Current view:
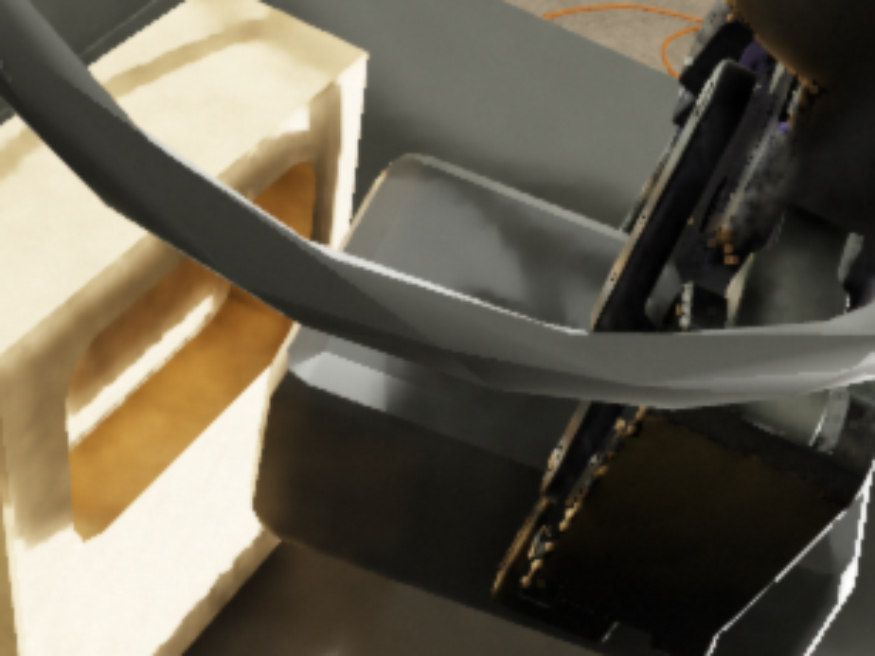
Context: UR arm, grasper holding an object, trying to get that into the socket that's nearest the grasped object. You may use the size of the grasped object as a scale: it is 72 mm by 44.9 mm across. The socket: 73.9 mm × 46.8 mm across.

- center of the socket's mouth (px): (200, 346)
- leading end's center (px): (314, 326)
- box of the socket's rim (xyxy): [63, 143, 318, 560]
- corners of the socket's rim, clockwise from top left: (63, 363), (318, 143), (302, 333), (75, 560)
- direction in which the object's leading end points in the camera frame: [-0.93, -0.34, -0.14]

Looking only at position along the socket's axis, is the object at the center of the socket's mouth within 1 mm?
no
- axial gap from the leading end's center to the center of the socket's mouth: 14.2 mm
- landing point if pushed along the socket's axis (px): (246, 294)
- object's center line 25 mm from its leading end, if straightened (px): (435, 384)

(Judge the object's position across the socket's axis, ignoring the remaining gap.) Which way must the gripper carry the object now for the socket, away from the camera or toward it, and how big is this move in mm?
Toward the camera, 8.3 mm.

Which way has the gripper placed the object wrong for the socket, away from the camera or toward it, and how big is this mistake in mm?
Away from the camera, 8.3 mm.

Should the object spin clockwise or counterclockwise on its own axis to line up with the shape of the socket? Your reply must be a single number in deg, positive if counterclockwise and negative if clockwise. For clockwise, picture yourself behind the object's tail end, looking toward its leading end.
0

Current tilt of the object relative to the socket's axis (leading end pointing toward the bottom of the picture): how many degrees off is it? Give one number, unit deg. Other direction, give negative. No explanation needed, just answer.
5

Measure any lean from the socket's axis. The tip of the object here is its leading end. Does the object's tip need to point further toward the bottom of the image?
No

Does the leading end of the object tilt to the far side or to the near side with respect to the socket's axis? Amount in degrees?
11° to the near side

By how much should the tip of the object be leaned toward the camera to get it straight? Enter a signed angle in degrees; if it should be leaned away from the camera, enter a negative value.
-11°
